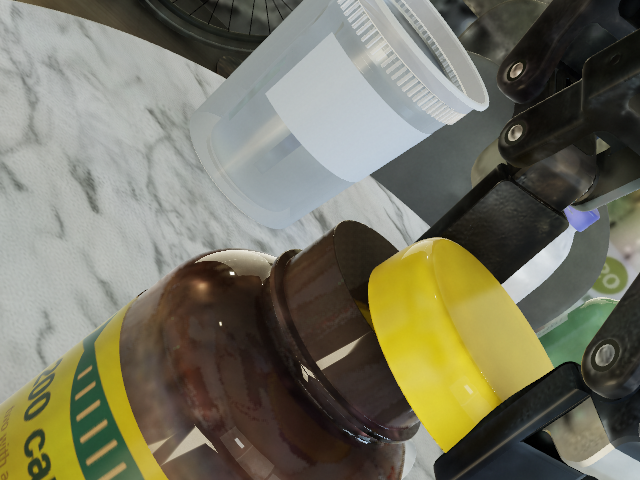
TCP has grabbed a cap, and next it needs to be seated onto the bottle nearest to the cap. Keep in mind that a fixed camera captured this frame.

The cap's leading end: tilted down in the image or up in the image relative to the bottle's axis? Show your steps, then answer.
Leading end at (448,376)
10 mm back along its center line: (486,353)
If it were straight, that would be at (485,352)
The difference has a component of 1.8 px down in the image
At about 4.79 px/mm, that's 1.8 / 4.79 = 0.4 mm
Its tail end leans asin(0.4 / 10) = 2° that way, so its leading end points up in the image
Answer: Up
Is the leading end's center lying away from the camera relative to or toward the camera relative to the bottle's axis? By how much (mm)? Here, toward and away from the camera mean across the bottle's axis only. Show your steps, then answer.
Leading end at (448,376), bottle at (402,305)
Gap along the axis ≈ 5.9 mm
Pushed straight on, it lands at (426,390)
Its miss has a component of 28.3 px toward the camera
Scale that way ≈ 1.56 px/mm
Offset = 28.3 / 1.56 = 18.1 mm
Answer: 18.1 mm toward
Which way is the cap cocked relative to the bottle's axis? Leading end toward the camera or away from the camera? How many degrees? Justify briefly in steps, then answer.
If it were straight, the cap would be seen about 70° from end-on
It's seen about 71° from end-on
Its tail end leans 71 - 70 = 1° away from the camera, so its leading end points toward the camera
Answer: 1 deg toward
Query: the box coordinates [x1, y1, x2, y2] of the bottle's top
[333, 218, 466, 395]
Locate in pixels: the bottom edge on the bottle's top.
(463,393)
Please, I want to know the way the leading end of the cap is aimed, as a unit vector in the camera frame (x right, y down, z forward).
[-0.77, 0.53, 0.36]
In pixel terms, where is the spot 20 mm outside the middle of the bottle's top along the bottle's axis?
(470,258)
